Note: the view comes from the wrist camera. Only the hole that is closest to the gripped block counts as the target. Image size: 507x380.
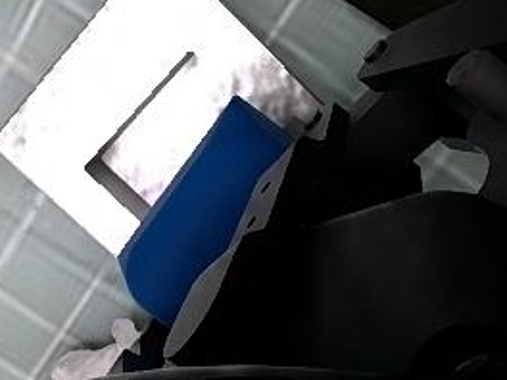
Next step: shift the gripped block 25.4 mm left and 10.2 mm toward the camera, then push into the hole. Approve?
No. Turn the gripped block 7.8° clockwise, as seen from its rear end. Then make that move, and slide it straight in.
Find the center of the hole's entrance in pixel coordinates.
[193, 168]
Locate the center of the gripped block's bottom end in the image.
[251, 207]
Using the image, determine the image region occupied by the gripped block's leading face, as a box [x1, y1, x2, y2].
[141, 93, 369, 310]
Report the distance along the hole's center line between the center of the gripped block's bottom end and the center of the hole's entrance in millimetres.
Hard to tell when looking along the axis: about 0 to 10 mm. A side view would help.
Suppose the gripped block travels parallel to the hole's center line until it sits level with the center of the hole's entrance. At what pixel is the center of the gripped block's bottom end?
[251, 203]
